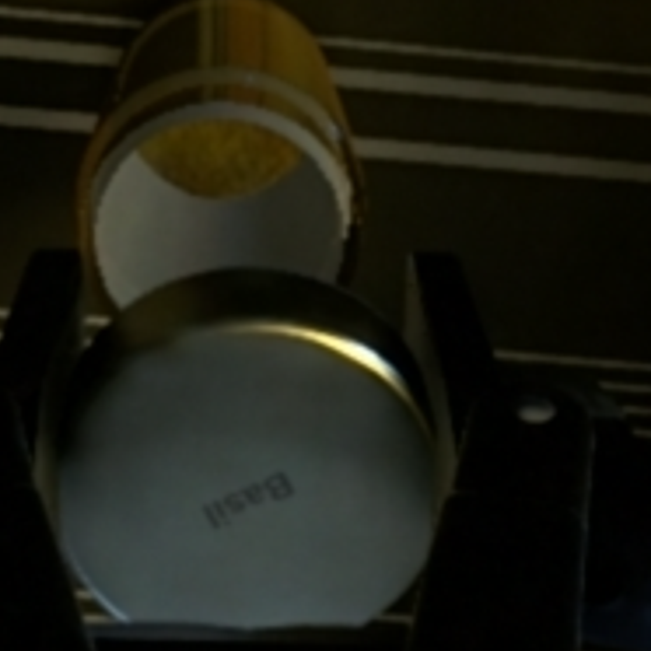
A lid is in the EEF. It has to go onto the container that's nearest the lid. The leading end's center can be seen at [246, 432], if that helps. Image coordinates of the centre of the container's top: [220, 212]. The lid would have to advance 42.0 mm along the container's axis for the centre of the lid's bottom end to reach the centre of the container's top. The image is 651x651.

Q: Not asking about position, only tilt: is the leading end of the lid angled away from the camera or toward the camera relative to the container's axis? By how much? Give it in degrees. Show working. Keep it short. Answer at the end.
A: If it were straight, the lid would be seen about 27° from end-on
It's seen about 33° from end-on
Its back end leans 33 - 27 = 6° away from the camera, so its leading end points toward the camera
Final answer: 6 deg toward
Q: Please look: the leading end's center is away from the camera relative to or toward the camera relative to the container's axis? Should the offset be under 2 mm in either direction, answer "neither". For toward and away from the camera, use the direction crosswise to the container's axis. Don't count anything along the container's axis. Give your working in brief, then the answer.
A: Leading end at [246, 432], container at [220, 212]
Gap along the axis ≈ 42.0 mm
Pushed straight on, it lands at [242, 299]
Its miss has a component of 86.7 px away from the camera
Scale that way ≈ 6.4 px/mm
Offset = 86.7 / 6.4 = 13.5 mm
Final answer: Away
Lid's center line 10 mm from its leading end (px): [247, 482]
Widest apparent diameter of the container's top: 285 px
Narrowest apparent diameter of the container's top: 269 px
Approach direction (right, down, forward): [-0.02, -0.20, 0.98]
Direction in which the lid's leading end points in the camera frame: [-0.02, -0.30, 0.95]
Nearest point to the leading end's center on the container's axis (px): [218, 326]
